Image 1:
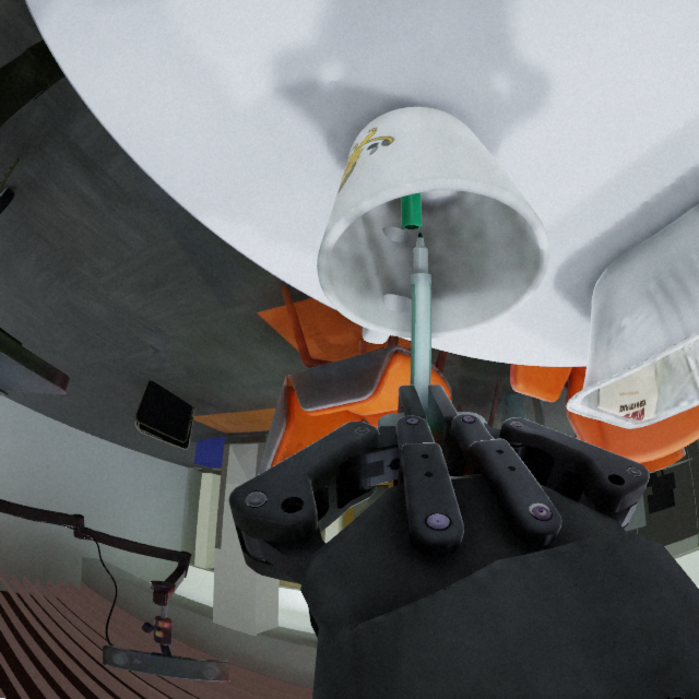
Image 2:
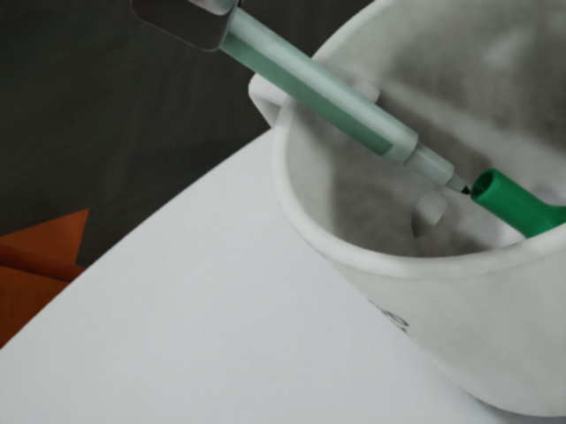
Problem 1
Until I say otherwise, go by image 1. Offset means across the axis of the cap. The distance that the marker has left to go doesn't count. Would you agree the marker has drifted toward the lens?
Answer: No

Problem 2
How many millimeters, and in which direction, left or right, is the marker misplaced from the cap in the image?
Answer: 4.0 mm, right
